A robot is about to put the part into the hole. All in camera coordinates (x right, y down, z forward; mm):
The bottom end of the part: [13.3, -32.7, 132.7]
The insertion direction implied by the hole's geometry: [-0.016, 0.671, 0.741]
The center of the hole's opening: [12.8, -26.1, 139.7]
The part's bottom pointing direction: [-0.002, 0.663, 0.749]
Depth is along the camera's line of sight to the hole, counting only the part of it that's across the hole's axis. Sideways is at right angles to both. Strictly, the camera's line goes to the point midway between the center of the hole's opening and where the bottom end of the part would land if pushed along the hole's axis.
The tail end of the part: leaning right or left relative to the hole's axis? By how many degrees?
left, 1 degree

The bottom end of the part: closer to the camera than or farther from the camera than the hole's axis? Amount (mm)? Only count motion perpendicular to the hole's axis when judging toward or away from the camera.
0 mm

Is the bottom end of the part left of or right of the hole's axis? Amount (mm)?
0 mm

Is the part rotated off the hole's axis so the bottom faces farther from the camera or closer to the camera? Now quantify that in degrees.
farther, 1 degree
